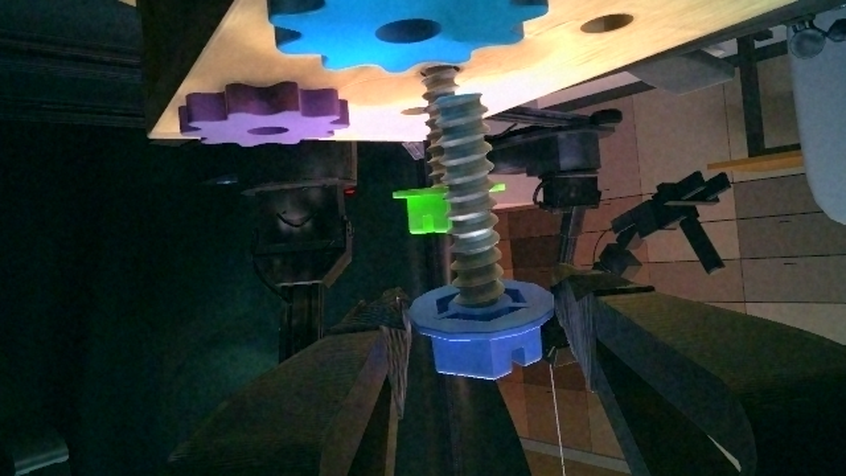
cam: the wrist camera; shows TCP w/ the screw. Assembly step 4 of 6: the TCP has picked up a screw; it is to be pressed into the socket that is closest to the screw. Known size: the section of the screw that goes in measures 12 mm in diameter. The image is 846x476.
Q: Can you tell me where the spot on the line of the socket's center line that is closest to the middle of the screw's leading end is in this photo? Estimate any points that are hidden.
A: [414, 88]
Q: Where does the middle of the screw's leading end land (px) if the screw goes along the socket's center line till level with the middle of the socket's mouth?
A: [451, 41]
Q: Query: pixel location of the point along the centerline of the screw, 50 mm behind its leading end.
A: [479, 316]
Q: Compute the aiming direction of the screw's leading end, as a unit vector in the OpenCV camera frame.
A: [-0.12, -0.96, -0.24]
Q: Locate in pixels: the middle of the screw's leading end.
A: [456, 94]
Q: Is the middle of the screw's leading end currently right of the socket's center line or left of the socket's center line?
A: Right
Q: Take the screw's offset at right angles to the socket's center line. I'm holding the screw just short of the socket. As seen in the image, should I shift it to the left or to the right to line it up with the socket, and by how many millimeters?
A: To the left, 8.5 mm
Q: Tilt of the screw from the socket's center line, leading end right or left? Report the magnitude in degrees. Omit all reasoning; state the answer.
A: Left, 1°
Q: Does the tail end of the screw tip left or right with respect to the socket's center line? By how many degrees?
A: Right, 1°
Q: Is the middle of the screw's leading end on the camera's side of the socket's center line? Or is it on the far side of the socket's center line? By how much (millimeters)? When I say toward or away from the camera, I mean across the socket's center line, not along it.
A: Far side, 8.5 mm
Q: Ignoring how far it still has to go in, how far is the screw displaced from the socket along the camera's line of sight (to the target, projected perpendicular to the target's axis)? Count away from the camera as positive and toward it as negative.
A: +8.5 mm
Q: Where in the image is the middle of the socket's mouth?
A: [408, 32]
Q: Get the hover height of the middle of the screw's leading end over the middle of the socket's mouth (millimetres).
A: 11.2 mm
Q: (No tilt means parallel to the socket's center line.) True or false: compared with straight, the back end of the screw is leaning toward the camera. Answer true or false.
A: false
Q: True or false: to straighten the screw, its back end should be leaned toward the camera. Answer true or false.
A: true
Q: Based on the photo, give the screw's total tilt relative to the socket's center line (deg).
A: 14°
